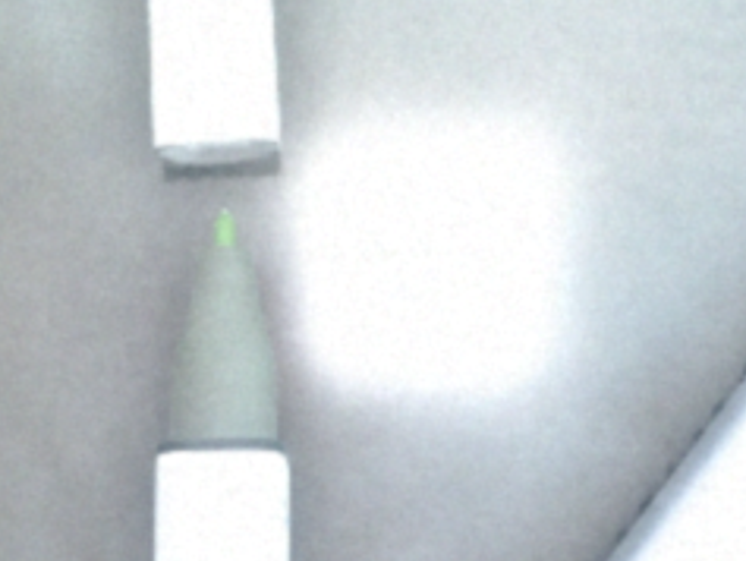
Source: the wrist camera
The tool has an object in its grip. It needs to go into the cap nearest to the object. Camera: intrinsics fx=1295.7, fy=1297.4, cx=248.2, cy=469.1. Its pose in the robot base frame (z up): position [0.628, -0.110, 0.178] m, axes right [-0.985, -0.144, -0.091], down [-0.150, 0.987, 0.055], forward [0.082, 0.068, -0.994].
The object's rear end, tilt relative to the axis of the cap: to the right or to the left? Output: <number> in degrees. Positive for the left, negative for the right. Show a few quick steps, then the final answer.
Leading end at (225, 207)
30 mm back along its center line: (224, 457)
If it were straight, that would be at (237, 463)
The difference has a component of 13.3 px to the left
At about 8.67 px/mm, that's 13.3 / 8.67 = 1.5 mm
Its rear end leans asin(1.5 / 30) = 3° that way, so its leading end points to the right
Answer: 3

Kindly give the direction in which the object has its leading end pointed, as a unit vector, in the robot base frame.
[0.16, -0.95, -0.27]

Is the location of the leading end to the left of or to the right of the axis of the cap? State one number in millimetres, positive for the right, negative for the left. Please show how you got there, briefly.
Leading end at (225, 207), cap at (218, 154)
Gap along the axis ≈ 6.2 mm
Pushed straight in, it lands at (222, 154)
Its miss has a component of 3.9 px to the right
Scale that way ≈ 8.56 px/mm
Offset = 3.9 / 8.56 = 0.5 mm
Answer: 0.5

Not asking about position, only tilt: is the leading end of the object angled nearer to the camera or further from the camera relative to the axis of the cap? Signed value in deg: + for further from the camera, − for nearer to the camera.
16

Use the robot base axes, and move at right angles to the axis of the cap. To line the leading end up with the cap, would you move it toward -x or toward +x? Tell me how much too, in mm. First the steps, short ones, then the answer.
Move to the right ≈ -0.5 mm, along [-0.98, -0.19, -0.10]
Move further from the camera ≈ -0.4 mm, along [0.10, 0.02, -0.99]
x: -0.5 × -0.98 + -0.4 × 0.1 = 0.4 mm
Answer: +x, 0.4 mm

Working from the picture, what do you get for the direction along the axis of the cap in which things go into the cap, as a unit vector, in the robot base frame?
[0.19, -0.98, 0.00]
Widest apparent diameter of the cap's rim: 106 px
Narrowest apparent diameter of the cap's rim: 21 px
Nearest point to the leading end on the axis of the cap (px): (221, 207)
